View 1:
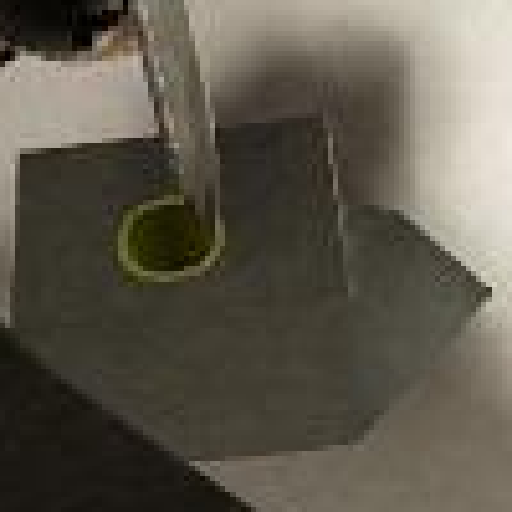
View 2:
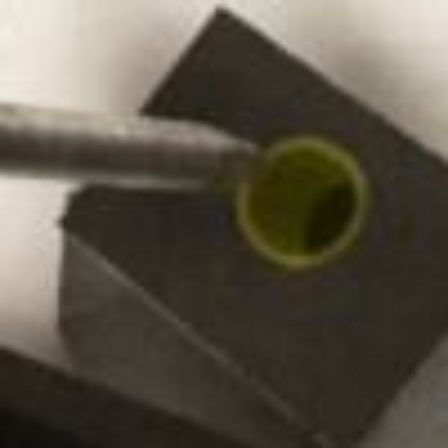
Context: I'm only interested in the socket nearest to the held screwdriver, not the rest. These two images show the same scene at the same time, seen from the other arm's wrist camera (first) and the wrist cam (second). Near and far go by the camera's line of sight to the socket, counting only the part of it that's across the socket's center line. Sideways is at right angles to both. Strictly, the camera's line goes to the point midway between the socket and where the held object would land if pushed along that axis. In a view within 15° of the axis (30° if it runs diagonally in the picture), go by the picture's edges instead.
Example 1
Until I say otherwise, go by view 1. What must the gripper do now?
Tilt the held screwdriver's rear end 3° right and 10° closer to the camera, pivoting on its leading end. Shift the held screwdriver 4.0 mm left. Then slide it straight in.
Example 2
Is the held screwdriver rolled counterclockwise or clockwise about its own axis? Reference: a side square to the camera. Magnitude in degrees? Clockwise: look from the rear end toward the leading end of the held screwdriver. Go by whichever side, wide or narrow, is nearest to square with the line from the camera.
Unclear from this view: probably between 7° clockwise and 24° counterclockwise. I'd look again from closer, or from another side.
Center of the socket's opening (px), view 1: (170, 237)
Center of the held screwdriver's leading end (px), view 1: (209, 236)
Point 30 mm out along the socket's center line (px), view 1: (135, 28)
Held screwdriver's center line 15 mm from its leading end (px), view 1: (184, 122)
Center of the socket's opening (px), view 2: (301, 201)
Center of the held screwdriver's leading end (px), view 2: (269, 164)
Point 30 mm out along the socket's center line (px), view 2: (165, 124)
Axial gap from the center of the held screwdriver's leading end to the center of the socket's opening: 0.7 mm
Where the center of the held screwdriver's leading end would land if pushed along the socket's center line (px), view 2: (272, 166)
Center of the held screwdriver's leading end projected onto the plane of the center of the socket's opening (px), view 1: (210, 240)
